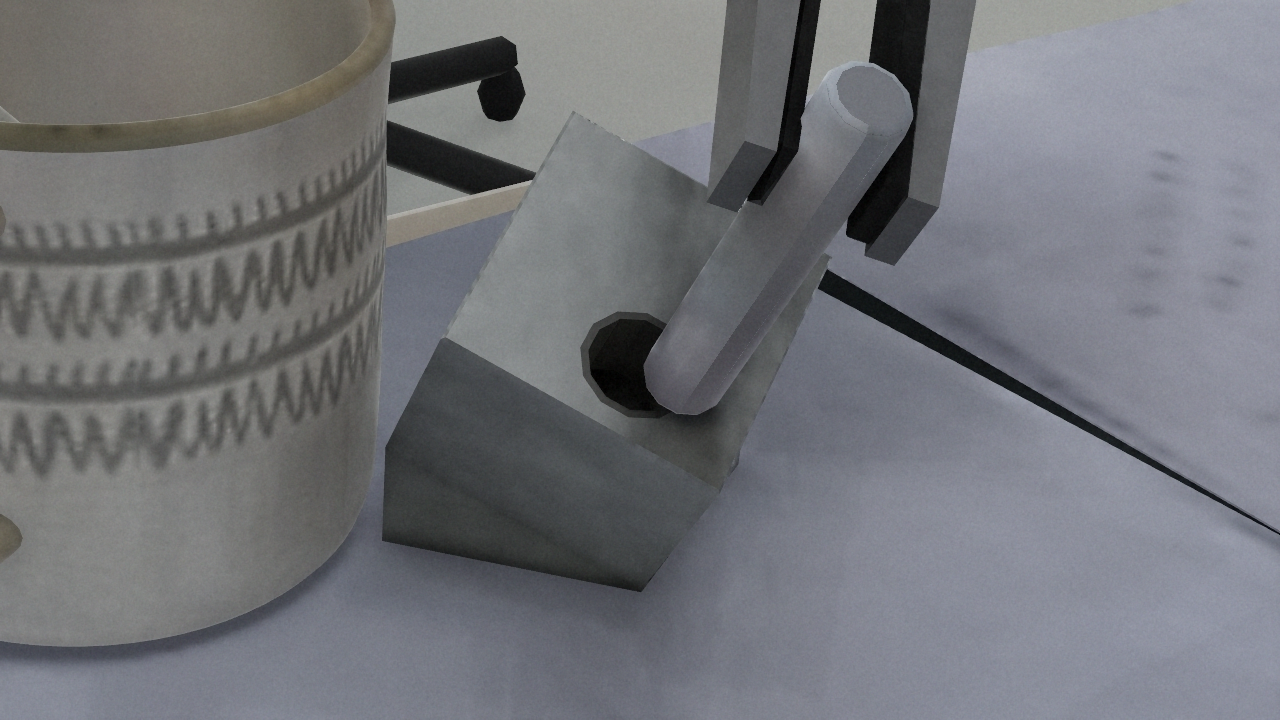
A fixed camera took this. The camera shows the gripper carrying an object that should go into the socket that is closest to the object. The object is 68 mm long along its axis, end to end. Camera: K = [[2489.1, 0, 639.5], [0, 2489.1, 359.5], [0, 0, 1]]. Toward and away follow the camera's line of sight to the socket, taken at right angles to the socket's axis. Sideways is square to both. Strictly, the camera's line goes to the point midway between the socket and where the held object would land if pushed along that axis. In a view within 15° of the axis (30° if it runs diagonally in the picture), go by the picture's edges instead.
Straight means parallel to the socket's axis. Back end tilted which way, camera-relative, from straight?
Away from the camera.

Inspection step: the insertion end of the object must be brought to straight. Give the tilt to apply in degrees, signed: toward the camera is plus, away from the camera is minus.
-5°
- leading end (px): (680, 382)
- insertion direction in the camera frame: [-0.30, 0.44, 0.85]
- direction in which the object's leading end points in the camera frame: [-0.32, 0.51, 0.80]
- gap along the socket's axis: 0.17 cm
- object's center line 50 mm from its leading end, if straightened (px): (807, 205)
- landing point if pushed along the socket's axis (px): (676, 387)
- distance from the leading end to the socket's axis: 0.63 cm
